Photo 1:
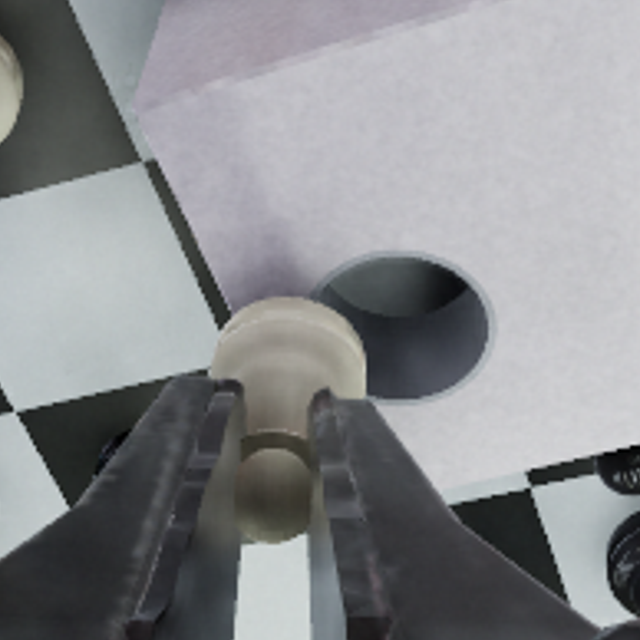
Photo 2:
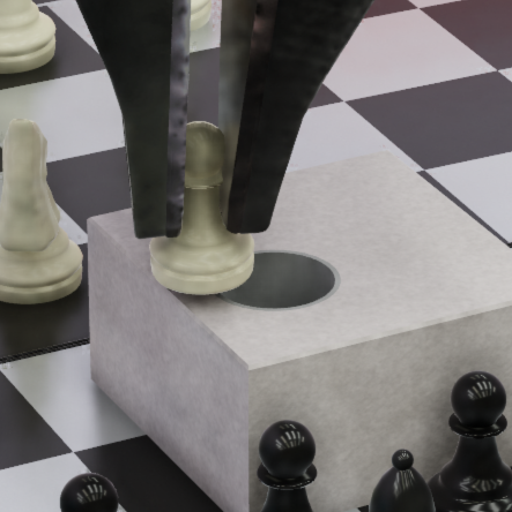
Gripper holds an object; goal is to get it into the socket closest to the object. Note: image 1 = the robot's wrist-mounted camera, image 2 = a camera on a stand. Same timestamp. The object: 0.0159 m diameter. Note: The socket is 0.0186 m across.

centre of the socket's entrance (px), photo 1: [398, 330]
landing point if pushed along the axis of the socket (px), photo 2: [202, 288]
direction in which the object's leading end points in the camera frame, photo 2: [0.00, 0.88, 0.47]
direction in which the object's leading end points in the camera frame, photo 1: [0.07, -0.55, 0.83]
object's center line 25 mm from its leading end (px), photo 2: [199, 124]
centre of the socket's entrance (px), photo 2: [274, 280]
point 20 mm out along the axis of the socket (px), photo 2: [273, 162]
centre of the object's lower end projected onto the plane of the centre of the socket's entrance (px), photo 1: [292, 337]
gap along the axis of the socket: 3 mm
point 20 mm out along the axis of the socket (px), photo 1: [397, 460]
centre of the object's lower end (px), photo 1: [290, 354]

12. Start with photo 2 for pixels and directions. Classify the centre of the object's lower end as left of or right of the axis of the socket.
left

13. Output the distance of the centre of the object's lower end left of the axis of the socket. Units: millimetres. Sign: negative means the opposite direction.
+11

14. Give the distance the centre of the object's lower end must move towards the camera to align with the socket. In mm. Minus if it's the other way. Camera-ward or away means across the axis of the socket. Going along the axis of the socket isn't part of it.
-3

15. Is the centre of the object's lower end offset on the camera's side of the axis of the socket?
yes

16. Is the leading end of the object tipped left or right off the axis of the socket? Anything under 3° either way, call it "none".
none
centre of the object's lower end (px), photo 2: [202, 271]
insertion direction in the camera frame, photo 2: [-0.01, 0.89, 0.45]
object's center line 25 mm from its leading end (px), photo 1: [268, 530]

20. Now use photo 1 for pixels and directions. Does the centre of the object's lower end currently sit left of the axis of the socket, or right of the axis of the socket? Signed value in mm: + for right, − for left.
-11
